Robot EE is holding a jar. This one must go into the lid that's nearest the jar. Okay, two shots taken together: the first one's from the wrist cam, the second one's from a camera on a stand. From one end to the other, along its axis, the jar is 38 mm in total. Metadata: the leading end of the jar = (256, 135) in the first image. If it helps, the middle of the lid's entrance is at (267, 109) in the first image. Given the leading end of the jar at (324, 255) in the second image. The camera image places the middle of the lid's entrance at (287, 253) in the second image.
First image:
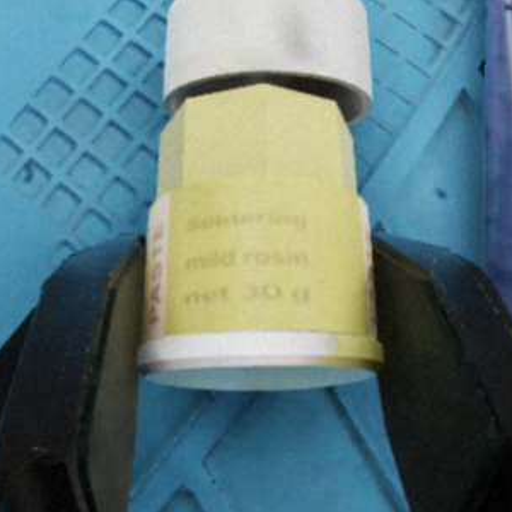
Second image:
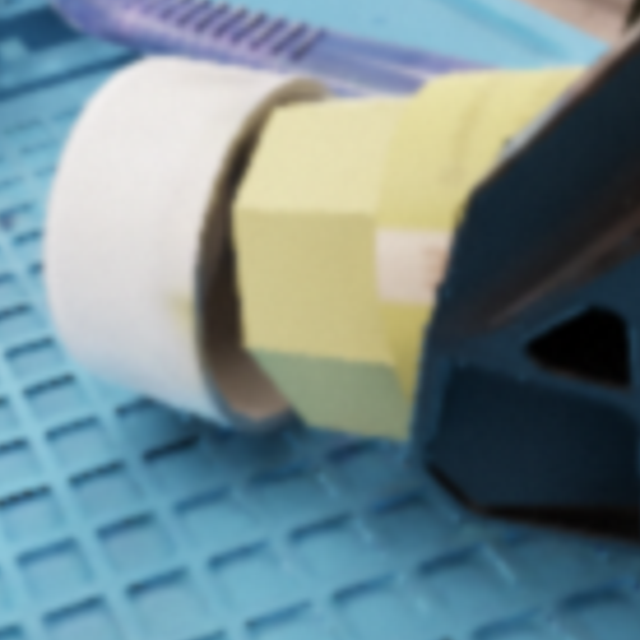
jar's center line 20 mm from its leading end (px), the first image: (259, 256)
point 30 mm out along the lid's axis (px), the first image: (267, 293)
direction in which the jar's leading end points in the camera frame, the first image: [0.00, -0.88, 0.47]
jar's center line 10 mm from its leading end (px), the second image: (426, 260)
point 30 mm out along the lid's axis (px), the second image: (622, 338)
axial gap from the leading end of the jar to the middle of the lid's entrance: 5.1 mm
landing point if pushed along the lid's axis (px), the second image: (274, 242)
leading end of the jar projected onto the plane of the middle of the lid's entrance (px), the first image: (257, 104)
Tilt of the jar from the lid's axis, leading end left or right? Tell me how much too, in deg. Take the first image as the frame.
1° left
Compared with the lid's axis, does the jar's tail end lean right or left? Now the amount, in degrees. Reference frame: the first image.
1° right
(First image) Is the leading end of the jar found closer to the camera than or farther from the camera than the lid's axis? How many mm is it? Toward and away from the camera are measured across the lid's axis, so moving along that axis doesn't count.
2.5 mm closer
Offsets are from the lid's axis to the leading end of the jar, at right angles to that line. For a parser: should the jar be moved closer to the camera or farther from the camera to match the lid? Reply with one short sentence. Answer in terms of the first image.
It should be moved farther from the camera.
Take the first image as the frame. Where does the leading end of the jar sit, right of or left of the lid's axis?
left
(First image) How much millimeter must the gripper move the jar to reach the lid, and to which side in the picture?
1.8 mm to the right
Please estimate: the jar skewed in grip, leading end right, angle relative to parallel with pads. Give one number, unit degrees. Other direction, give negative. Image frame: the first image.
1
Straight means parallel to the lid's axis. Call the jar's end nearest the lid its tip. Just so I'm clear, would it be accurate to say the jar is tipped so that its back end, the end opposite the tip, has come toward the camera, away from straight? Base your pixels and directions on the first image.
Yes
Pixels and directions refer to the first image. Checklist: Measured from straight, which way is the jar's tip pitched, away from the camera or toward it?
The tip is pitched 12° away from the camera.
